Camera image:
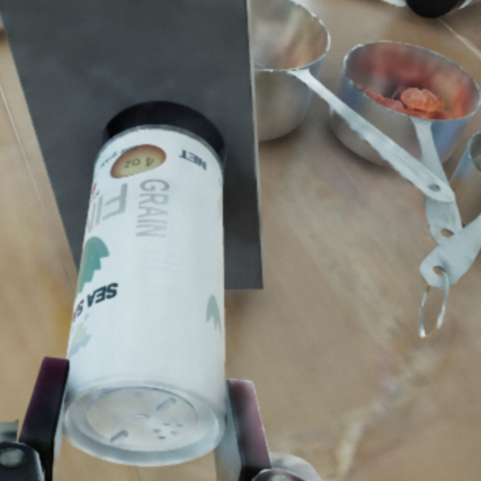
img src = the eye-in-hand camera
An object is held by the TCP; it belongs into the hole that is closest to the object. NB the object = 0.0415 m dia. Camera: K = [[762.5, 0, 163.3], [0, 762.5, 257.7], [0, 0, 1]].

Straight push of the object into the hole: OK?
No. Swing the object's back end 3.2 deg to the left and 2.6 deg nearer to the camera, pivoting on its leading end. Move the object 1 mm further from the camera. Then push it straight in.
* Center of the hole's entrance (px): [162, 155]
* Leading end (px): [158, 175]
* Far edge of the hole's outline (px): [155, 203]
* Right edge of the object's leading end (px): [222, 182]
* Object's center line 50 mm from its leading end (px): [150, 296]
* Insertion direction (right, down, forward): [0.09, -0.70, 0.70]
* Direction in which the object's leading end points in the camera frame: [0.04, -0.74, 0.67]
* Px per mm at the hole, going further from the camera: 2.4
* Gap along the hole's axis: 11 mm
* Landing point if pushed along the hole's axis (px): [161, 153]
